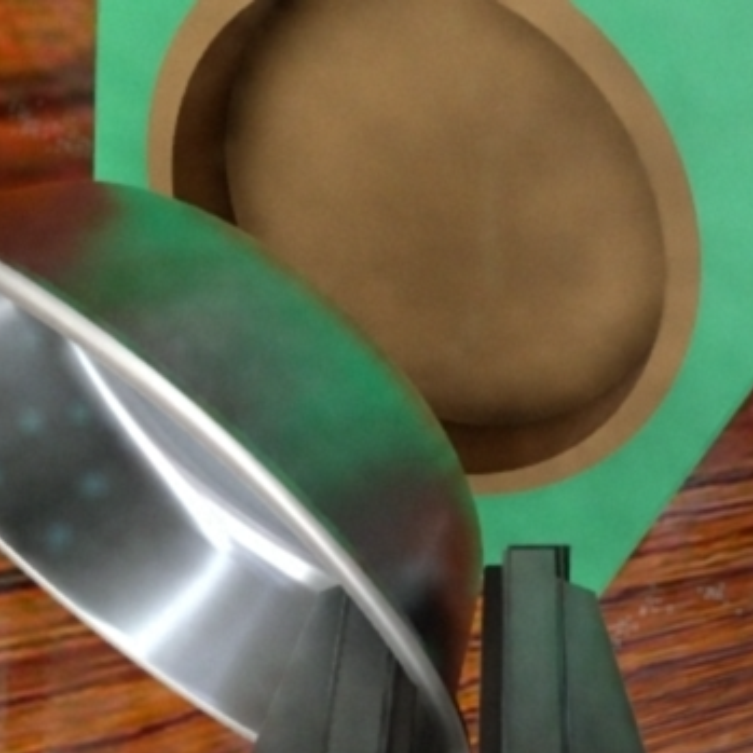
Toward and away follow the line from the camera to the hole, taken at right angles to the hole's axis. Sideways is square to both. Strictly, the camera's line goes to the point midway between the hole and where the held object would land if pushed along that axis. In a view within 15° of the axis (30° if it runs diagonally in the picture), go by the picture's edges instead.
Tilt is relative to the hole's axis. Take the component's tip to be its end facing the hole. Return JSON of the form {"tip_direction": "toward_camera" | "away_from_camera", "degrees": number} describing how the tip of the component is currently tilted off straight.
{"tip_direction": "toward_camera", "degrees": 15}

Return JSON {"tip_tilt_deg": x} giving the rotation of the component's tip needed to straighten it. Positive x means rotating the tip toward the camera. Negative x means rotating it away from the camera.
{"tip_tilt_deg": -15}

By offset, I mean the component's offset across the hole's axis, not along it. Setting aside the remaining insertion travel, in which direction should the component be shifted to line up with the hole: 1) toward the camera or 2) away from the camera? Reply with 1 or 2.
1

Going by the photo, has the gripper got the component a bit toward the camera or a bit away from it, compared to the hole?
A bit away from the camera, 4.3 mm.
